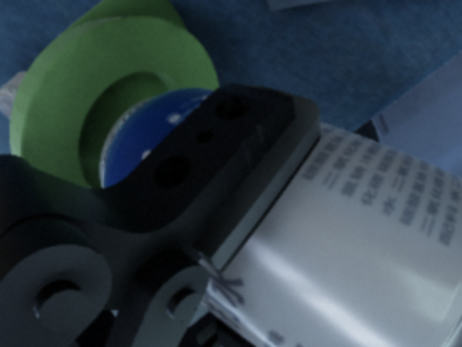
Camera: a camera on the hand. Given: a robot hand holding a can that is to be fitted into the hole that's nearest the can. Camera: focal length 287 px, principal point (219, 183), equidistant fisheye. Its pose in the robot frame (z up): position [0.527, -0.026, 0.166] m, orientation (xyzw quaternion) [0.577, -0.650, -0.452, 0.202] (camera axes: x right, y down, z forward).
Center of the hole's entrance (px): (141, 140)
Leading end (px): (156, 158)
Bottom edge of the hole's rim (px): (110, 200)
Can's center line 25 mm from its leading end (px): (197, 180)
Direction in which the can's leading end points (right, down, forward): [-0.74, -0.38, 0.56]
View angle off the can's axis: 43°
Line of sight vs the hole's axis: 40°
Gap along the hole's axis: 2.46 cm
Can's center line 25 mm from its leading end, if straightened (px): (198, 181)
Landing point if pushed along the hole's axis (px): (125, 140)
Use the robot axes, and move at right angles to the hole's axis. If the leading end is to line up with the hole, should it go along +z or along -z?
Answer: -z
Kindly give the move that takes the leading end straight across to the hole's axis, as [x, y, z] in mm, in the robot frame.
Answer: [-6.9, -2.9, -6.5]
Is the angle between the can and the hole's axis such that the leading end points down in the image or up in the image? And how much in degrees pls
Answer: 1° down
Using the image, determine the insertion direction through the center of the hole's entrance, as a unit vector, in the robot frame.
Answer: [0.00, 0.91, -0.40]
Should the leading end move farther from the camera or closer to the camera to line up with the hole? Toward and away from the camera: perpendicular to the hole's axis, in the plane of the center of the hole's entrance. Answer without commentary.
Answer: Farther
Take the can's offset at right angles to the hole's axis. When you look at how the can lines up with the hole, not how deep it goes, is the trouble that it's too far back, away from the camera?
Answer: No
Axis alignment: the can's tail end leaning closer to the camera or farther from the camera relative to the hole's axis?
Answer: Closer
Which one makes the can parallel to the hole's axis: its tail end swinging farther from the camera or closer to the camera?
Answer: Farther
